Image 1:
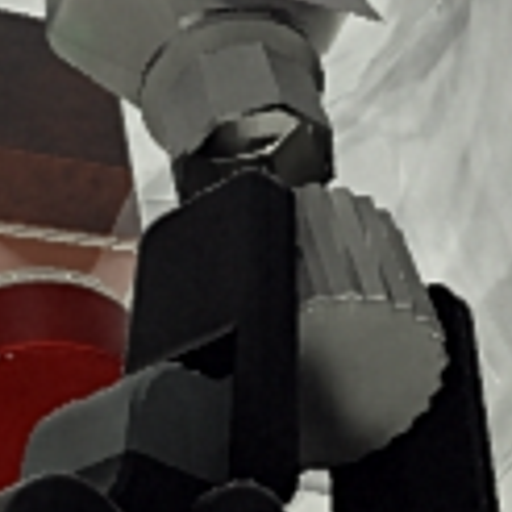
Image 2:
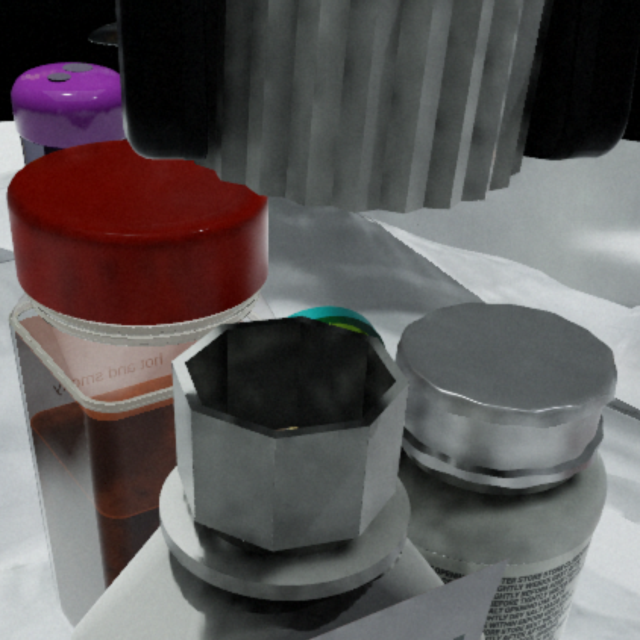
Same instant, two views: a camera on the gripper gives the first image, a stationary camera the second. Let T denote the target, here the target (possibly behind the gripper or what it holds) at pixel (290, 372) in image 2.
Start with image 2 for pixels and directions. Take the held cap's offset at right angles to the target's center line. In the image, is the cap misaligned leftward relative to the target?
No
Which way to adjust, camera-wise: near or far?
Far.
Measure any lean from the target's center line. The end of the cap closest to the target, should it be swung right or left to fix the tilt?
It should be swung right.
